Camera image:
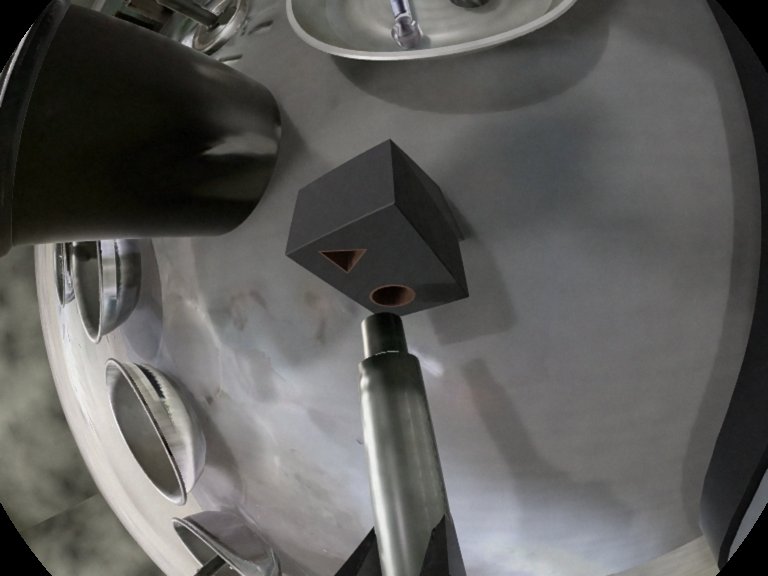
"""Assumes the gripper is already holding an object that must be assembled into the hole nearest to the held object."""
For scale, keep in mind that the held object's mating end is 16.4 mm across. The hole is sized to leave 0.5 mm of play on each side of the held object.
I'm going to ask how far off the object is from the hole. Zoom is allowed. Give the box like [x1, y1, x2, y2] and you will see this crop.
[260, 250, 510, 500]
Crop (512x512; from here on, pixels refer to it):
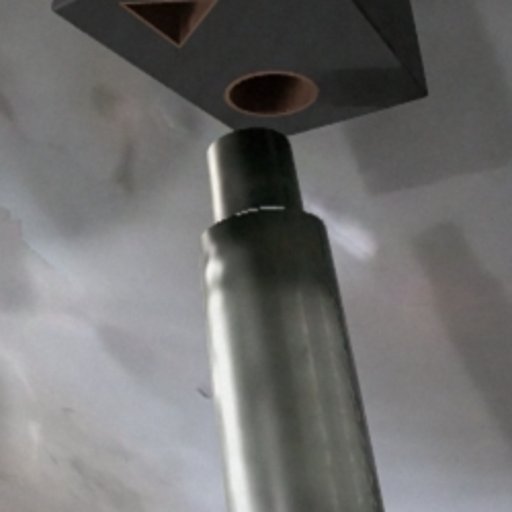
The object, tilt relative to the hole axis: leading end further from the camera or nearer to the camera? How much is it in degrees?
11.3° further
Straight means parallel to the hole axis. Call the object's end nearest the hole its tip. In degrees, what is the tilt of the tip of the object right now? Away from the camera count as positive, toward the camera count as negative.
+11.3°
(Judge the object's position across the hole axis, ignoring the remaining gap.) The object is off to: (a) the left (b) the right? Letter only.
a
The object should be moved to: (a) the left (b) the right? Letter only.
b
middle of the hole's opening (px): (271,95)
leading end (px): (249,153)
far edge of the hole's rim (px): (271,114)
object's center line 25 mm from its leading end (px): (267,270)
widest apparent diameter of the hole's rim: 85 px
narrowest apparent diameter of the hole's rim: 40 px
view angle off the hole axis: 61.6°
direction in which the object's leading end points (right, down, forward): [-0.13, -0.74, 0.66]
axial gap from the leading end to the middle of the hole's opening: 13.4 mm
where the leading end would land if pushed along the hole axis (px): (247,92)
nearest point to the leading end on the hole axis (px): (274,155)
